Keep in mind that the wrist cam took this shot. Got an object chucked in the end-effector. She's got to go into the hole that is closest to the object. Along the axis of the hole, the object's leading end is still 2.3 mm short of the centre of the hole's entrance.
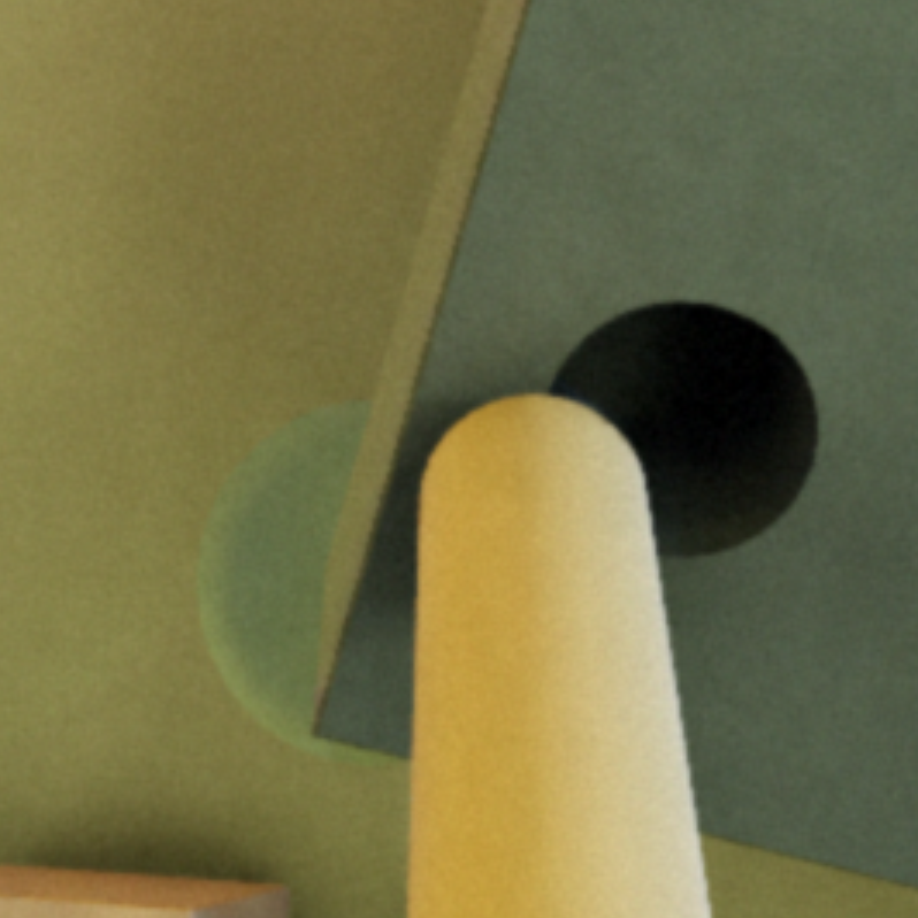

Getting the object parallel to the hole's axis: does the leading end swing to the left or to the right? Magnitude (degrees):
right, 1°

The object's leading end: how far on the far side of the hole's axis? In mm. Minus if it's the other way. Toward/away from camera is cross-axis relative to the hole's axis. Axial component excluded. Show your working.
Leading end at (532, 499), hole at (680, 431)
Gap along the axis ≈ 2.3 mm
Pushed straight in, it lands at (532, 486)
Its miss has a component of 38.3 px further from the camera
Scale that way ≈ 14.0 px/mm
Offset = 38.3 / 14.0 = 2.7 mm
Answer: 2.7

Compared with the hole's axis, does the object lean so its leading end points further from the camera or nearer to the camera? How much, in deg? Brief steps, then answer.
Leading end at (532, 499)
50 mm back along its center line: (563, 841)
If it were straight, that would be at (554, 858)
The difference has a component of 16.1 px nearer to the camera
At about 17.3 px/mm, that's 16.1 / 17.3 = 0.9 mm
Its tail end leans asin(0.9 / 50) = 1° that way, so its leading end points further from the camera
Answer: further, 1°
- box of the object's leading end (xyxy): [420, 393, 645, 603]
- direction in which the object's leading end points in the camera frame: [0.00, -0.26, 0.97]
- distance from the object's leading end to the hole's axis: 10.6 mm
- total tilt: 1°
